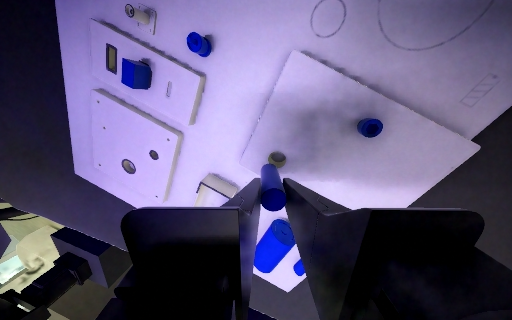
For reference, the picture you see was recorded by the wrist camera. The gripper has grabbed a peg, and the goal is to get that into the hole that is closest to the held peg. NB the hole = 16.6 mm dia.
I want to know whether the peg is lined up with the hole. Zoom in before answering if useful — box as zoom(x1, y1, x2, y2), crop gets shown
zoom(210, 130, 310, 230)
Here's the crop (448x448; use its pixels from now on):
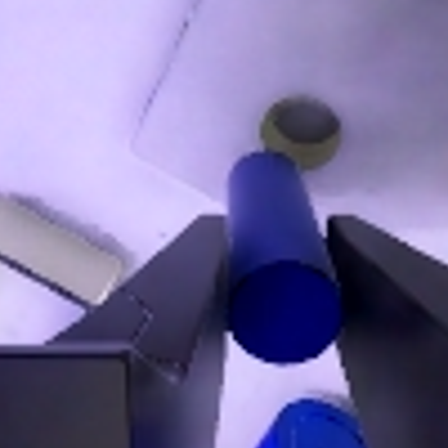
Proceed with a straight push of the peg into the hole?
Not yet. Swing the peg's back end 10 degrees left and 9 degrees to the far side, pivoting on its leading end. Move the peg 4 mm right and 10 mm to the near side. Then slide it straight in.
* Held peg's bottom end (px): [264, 186]
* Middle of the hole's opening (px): [300, 134]
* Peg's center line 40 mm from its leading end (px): [280, 281]
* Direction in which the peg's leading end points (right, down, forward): [0.03, -0.28, 0.96]
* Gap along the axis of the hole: 9 mm
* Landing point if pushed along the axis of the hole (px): [270, 168]
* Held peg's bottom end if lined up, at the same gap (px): [295, 150]
